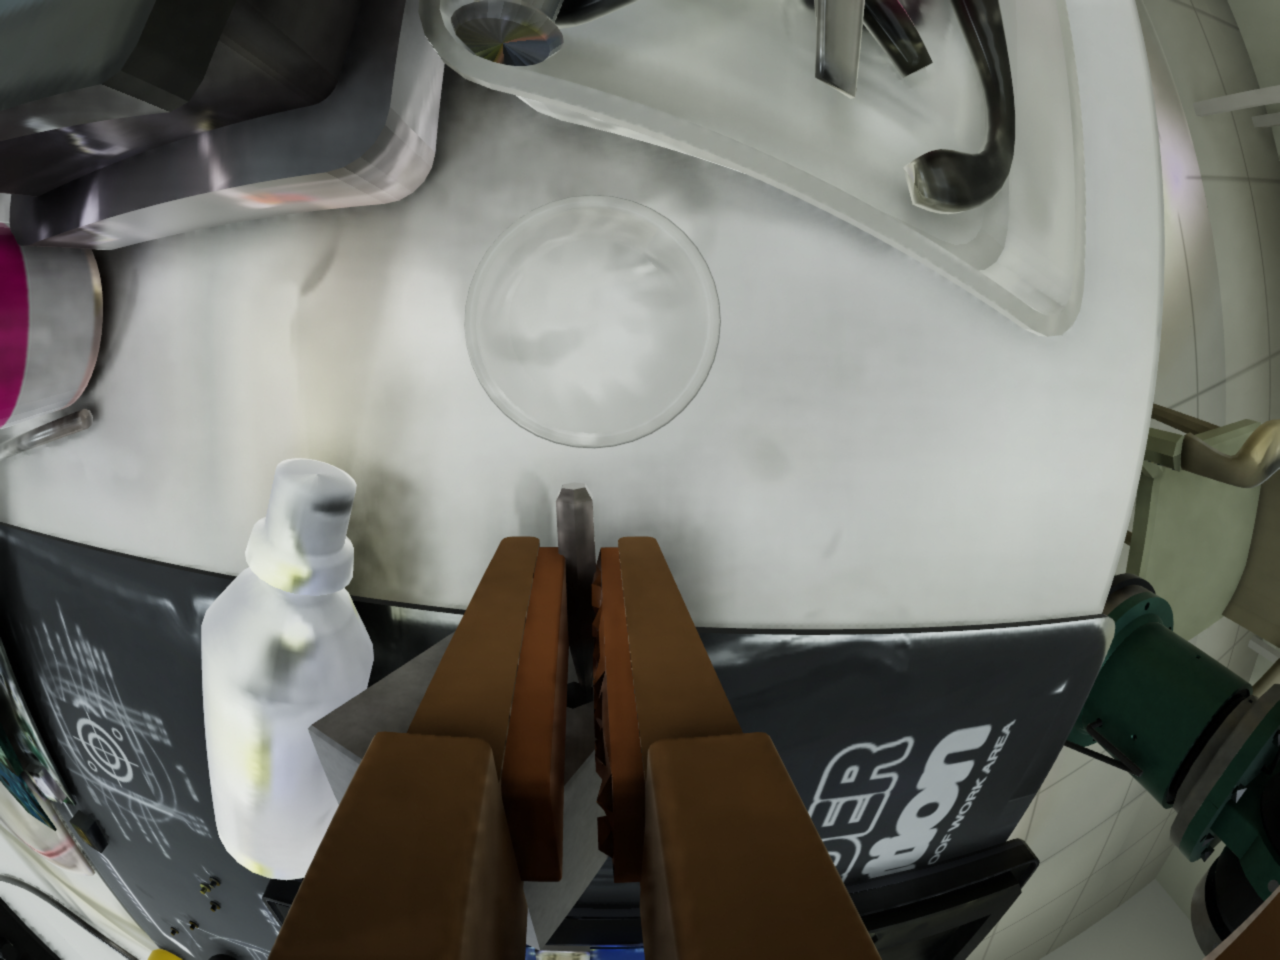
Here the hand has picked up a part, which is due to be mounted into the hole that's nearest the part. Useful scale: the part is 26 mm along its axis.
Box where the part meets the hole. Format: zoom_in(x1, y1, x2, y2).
zoom_in(490, 390, 810, 710)
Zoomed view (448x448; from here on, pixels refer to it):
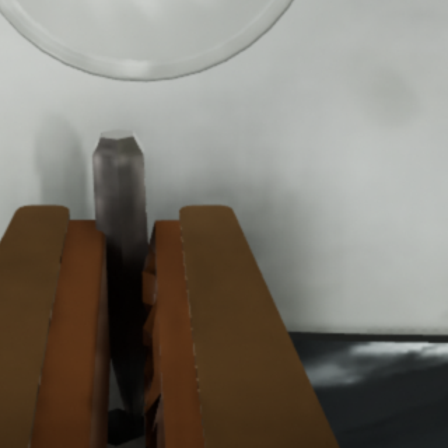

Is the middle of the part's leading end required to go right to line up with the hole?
No

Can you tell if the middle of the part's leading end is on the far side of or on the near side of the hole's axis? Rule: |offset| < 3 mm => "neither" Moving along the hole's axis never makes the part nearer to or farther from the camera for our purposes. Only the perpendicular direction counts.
neither

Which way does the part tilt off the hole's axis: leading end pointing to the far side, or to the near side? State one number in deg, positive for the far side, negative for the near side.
0
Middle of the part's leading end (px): (134, 419)
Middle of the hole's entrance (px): (116, 426)
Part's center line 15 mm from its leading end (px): (124, 269)
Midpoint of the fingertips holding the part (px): (125, 281)
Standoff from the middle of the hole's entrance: 1 mm
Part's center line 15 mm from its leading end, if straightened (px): (126, 269)
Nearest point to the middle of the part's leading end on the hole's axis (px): (116, 421)
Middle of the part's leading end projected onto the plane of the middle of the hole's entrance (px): (134, 425)
